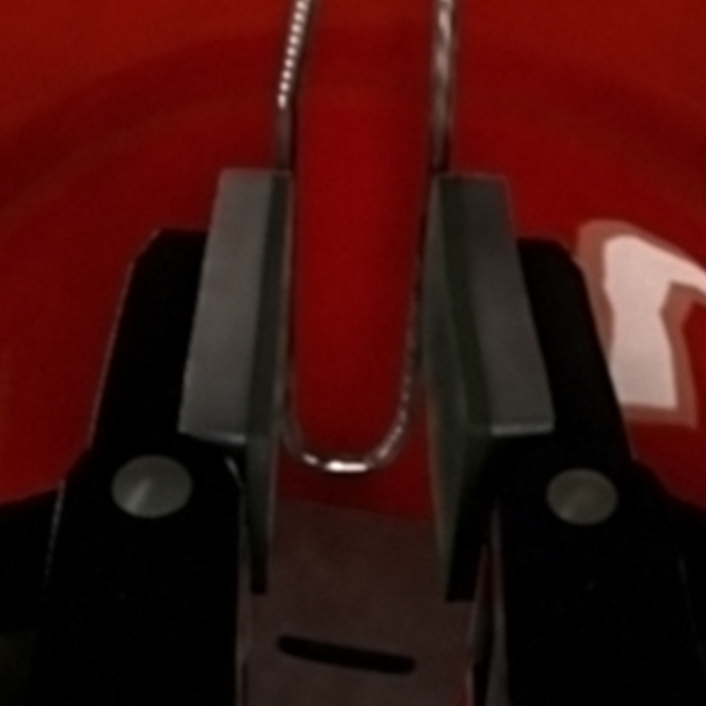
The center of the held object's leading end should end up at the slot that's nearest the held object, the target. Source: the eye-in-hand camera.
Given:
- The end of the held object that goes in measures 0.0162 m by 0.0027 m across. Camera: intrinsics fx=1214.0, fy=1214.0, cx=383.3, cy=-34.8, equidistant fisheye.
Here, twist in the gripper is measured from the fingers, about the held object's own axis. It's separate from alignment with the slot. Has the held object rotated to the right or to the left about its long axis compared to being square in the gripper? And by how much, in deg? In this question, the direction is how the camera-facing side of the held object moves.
Left, 1 deg
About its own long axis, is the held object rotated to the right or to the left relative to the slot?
Right
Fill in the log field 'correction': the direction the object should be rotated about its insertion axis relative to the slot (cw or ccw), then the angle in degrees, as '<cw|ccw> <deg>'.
cw 10
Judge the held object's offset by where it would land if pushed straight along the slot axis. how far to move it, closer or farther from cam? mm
closer, 8 mm
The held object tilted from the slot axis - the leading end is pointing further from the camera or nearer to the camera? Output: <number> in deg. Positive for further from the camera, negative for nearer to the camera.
-1
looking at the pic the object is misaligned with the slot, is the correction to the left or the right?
to the right
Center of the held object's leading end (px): (340, 471)
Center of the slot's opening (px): (345, 656)
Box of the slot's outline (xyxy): [275, 635, 415, 674]
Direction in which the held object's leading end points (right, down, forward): [-0.07, 0.96, 0.26]
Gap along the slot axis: 23 mm
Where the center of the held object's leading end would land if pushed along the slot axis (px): (329, 607)
